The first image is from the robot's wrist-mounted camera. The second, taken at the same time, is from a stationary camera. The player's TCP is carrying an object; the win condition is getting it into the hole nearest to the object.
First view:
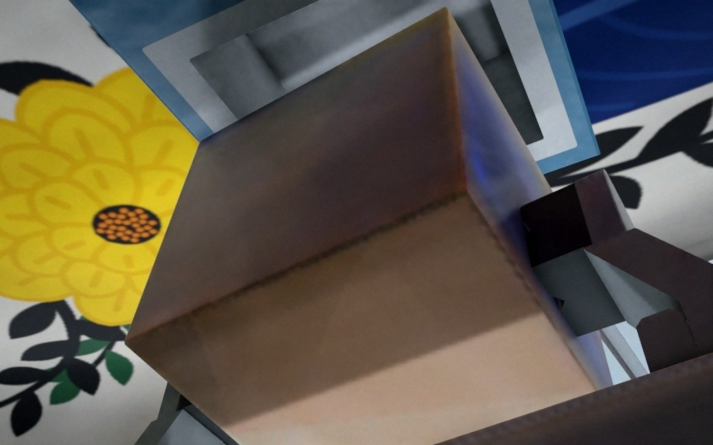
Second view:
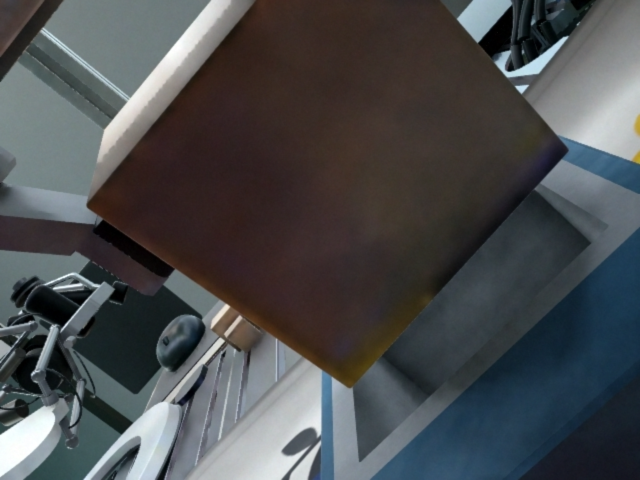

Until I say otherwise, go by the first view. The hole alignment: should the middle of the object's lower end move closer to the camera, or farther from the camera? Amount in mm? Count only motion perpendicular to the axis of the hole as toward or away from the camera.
Closer, 9.0 mm
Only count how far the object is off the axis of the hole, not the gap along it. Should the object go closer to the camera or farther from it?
Closer
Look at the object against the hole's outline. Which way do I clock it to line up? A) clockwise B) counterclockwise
A
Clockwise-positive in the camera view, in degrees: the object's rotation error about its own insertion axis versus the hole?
-7°
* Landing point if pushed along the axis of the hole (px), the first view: (381, 131)
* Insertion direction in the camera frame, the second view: [0.75, 0.64, 0.18]
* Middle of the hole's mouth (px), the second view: (445, 289)
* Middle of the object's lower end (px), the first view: (389, 182)
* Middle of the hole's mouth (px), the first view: (380, 102)
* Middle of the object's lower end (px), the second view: (398, 221)
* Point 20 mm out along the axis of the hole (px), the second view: (377, 229)
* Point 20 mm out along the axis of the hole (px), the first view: (390, 168)
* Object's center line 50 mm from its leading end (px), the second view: (226, 68)
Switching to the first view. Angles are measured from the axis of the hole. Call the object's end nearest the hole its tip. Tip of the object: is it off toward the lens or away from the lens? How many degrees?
Away from the lens, 13°
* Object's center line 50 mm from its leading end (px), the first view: (385, 357)
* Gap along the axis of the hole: 15.7 mm
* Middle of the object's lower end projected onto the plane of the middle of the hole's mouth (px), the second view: (448, 266)
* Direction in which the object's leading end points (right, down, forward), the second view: [0.71, 0.57, 0.42]
